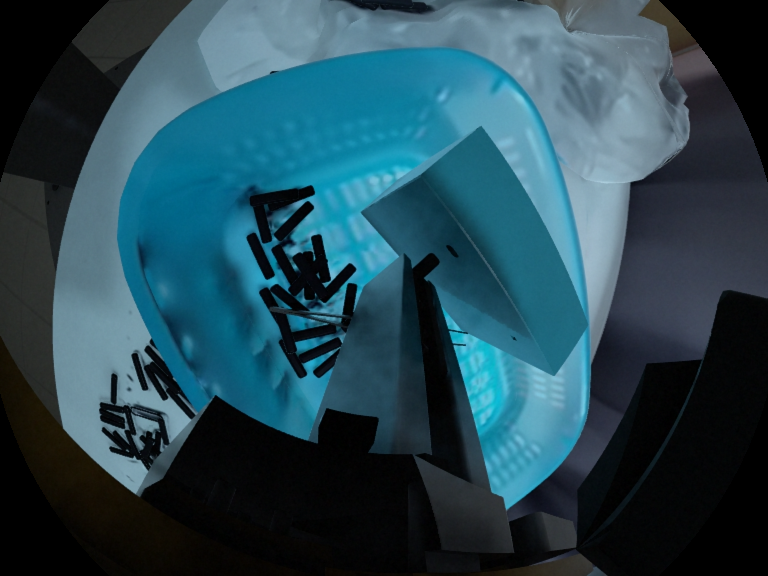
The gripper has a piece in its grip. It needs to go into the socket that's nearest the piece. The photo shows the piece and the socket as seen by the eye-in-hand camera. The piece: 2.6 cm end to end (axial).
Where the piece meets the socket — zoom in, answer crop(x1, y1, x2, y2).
crop(390, 200, 490, 300)
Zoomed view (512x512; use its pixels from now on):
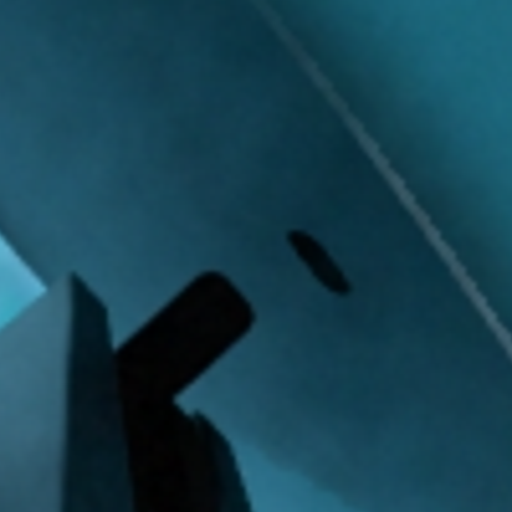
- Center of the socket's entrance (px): [319, 263]
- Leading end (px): [238, 289]
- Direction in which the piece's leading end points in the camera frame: [0.73, -0.67, -0.15]
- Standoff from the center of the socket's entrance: 6 mm
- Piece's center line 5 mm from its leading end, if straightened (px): [189, 339]
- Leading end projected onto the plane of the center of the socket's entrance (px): [290, 236]
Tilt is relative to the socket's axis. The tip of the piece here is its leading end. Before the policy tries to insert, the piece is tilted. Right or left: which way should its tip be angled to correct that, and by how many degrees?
Left, 4 degrees
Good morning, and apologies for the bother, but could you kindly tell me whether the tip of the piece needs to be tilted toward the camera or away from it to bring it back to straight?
Away
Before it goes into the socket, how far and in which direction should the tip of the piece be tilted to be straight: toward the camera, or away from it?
15° away from the camera
